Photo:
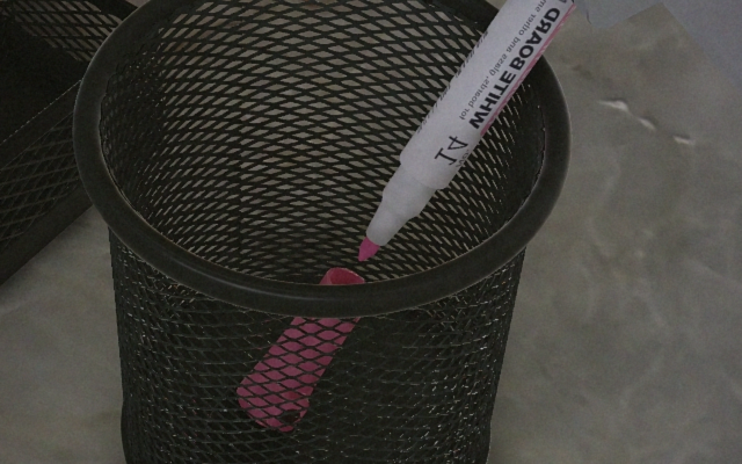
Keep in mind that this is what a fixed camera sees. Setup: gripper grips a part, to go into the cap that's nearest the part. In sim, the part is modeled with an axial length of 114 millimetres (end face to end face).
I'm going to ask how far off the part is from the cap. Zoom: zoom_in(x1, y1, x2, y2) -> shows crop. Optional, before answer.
zoom_in(290, 160, 500, 370)
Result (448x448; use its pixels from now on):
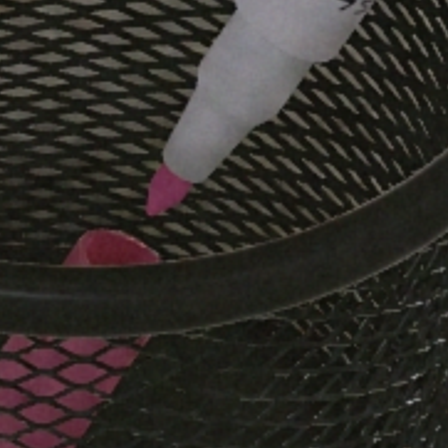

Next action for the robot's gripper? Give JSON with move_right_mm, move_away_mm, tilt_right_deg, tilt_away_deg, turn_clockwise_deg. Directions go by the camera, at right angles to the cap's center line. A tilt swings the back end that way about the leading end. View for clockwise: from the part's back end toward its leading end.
{"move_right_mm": 1.4, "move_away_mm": 0.7, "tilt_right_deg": 0, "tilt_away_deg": 0, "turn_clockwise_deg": 0}
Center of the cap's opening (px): (128, 268)
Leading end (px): (150, 213)
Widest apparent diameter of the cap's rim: 99 px
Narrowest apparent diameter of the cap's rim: 51 px
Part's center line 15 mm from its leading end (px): (232, 96)
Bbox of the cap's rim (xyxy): [85, 233, 171, 304]
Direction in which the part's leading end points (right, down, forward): [-0.50, 0.72, 0.48]
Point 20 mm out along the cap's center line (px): (237, 115)
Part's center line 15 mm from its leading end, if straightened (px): (232, 96)
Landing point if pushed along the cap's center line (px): (114, 263)
